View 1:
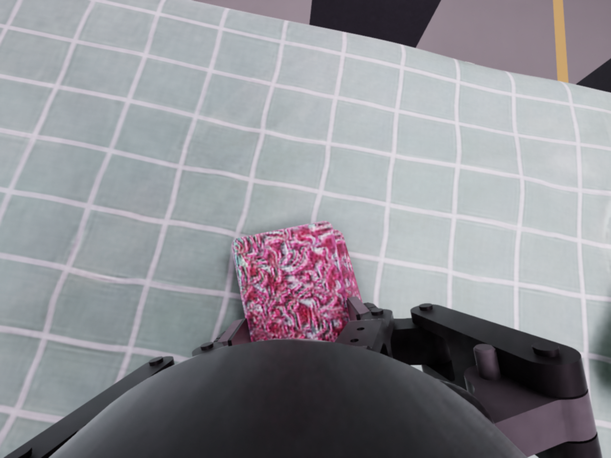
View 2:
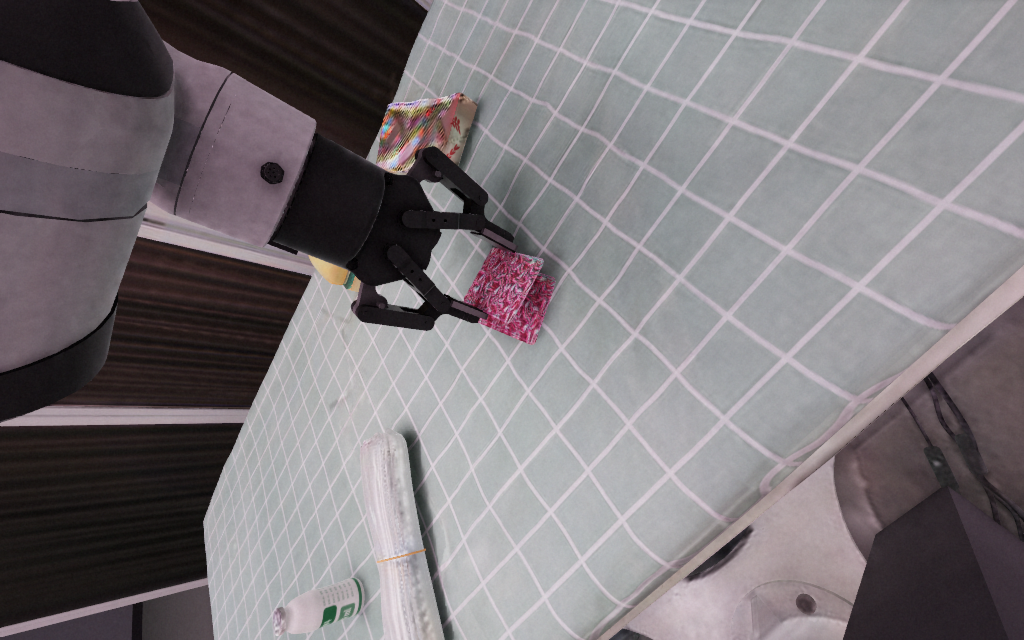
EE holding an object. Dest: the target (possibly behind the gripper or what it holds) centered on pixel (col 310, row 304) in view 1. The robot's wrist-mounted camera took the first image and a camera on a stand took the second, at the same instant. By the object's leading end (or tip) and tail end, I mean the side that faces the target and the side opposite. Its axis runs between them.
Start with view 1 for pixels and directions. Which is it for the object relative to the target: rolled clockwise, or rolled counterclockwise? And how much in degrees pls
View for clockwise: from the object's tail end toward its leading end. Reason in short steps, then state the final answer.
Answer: Across its leading end, its midline runs from [282, 309] to [346, 298]
Matched to the target, that would run from [282, 309] to [346, 298]
So it's rolled about 0°
Final answer: 0°
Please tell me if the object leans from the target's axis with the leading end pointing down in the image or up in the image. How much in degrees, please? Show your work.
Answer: Leading end at [314, 303]
10 mm back along its center line: [312, 309]
If it were straight, that would be at [316, 303]
The difference has a component of 5.1 px down in the image
At about 2.03 px/mm, that's 5.1 / 2.03 = 2.5 mm
Its tail end leans asin(2.5 / 10) = 14° that way, so its leading end points up in the image
Final answer: up, 14°
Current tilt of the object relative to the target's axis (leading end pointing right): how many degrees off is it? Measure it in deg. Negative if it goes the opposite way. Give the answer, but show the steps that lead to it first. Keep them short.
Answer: Leading end at [314, 303]
10 mm back along its center line: [312, 309]
If it were straight, that would be at [316, 303]
The difference has a component of 4.1 px left
At about 1.95 px/mm, that's 4.1 / 1.95 = 2.1 mm
Its tail end leans asin(2.1 / 10) = 12° that way, so its leading end points right
Final answer: 12
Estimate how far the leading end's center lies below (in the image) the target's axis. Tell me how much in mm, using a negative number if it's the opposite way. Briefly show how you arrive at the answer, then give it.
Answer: Leading end at [314, 303], target at [310, 304]
Gap along the axis ≈ 19.4 mm
Pushed straight on, it lands at [310, 303]
Its miss has a component of 0.7 px up in the image
Scale that way ≈ 1.7 px/mm
Offset = 0.7 / 1.7 = 0.4 mm
Final answer: -0.4
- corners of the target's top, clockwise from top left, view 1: [252, 243], [340, 227], [373, 369], [276, 393]
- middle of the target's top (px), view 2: [510, 297]
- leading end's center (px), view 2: [494, 293]
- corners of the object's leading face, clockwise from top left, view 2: [482, 267], [533, 284], [509, 325], [462, 300]
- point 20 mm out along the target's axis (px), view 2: [493, 293]
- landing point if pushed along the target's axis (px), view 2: [510, 297]
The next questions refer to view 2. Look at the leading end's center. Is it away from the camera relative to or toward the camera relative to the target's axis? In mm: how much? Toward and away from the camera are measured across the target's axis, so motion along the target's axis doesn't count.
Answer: toward, 0.4 mm
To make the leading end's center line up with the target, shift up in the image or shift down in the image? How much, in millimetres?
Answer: up, 0.1 mm
